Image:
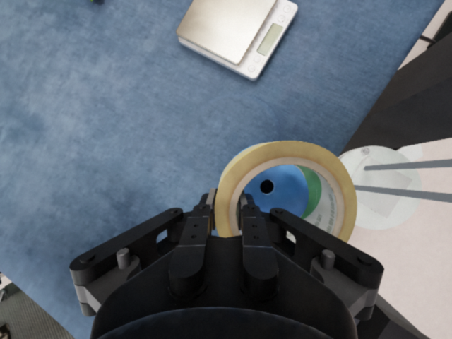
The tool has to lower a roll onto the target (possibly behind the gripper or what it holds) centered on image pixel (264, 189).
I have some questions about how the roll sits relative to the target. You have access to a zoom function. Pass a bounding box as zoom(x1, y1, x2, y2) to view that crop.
zoom(190, 100, 390, 300)
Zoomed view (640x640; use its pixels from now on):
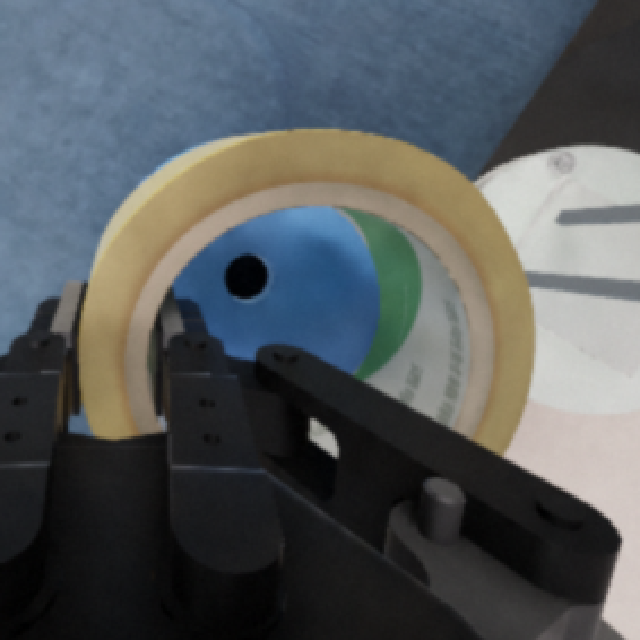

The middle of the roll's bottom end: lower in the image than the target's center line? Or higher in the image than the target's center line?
lower

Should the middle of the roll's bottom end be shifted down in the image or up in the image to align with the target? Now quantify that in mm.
up, 4 mm

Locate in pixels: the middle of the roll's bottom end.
(257, 302)

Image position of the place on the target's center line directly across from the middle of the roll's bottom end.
(246, 290)

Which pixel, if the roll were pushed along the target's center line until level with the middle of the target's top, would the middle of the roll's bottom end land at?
(248, 294)

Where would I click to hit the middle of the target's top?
(238, 284)

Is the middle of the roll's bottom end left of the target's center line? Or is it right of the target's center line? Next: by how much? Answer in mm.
right, 3 mm

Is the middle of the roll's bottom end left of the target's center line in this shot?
no

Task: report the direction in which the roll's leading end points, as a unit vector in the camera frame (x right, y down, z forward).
[0.02, -0.15, 0.99]

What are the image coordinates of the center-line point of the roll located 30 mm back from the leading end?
(285, 336)

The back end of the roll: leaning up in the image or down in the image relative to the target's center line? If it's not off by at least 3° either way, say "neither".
down

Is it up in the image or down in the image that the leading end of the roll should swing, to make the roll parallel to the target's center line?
down

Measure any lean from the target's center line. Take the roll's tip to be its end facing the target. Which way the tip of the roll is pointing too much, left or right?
It points too much to the left.

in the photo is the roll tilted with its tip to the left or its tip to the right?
left
